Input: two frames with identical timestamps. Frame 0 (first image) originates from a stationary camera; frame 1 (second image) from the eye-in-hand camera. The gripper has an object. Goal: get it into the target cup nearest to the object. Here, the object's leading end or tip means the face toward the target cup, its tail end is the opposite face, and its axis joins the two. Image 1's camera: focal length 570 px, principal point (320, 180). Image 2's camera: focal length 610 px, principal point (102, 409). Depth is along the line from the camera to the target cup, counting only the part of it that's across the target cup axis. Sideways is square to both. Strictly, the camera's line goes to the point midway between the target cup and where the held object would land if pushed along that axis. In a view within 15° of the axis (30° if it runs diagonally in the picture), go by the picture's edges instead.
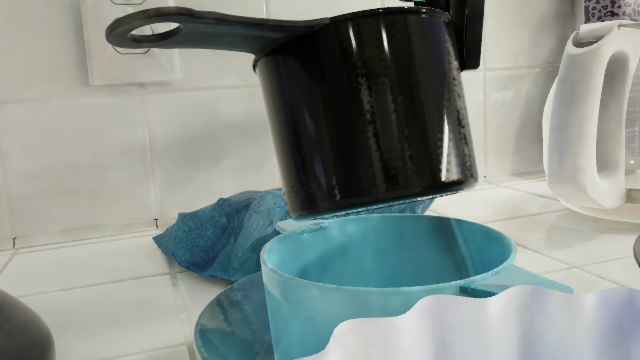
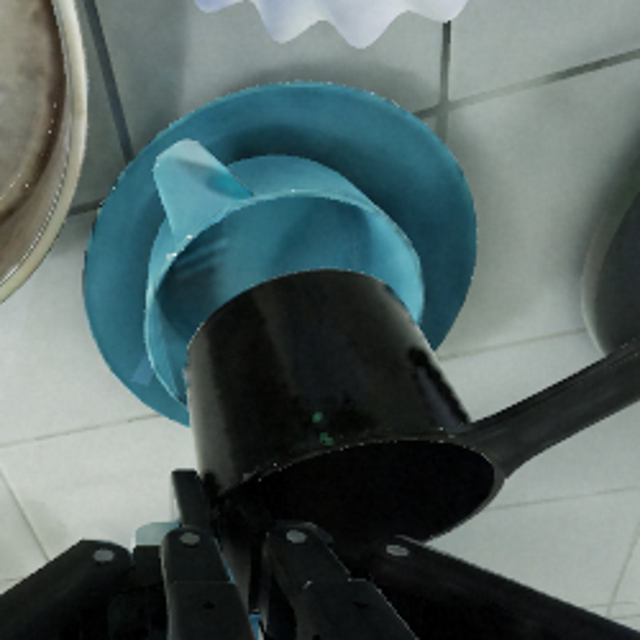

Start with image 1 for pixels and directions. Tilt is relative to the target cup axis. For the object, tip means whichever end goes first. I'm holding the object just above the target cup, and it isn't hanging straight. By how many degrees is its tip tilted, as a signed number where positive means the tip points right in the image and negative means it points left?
8°
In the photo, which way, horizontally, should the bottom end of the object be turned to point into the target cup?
Left
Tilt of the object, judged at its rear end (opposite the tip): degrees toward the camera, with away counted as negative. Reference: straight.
-14°
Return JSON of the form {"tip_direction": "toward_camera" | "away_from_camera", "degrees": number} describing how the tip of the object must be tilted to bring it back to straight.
{"tip_direction": "away_from_camera", "degrees": 14}
